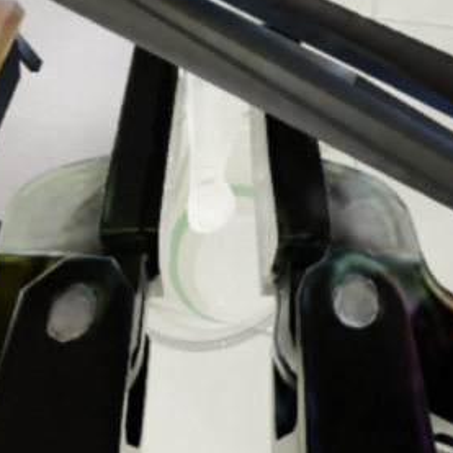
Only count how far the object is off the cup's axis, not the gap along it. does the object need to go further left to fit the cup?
no

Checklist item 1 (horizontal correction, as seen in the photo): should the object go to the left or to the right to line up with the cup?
Right

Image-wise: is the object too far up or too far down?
Too far down

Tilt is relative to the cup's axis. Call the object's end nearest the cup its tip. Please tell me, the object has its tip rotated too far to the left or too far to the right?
Too far to the left.

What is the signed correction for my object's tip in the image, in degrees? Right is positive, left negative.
12°

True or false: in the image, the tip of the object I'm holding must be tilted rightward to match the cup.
True

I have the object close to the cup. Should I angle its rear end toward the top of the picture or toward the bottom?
Top
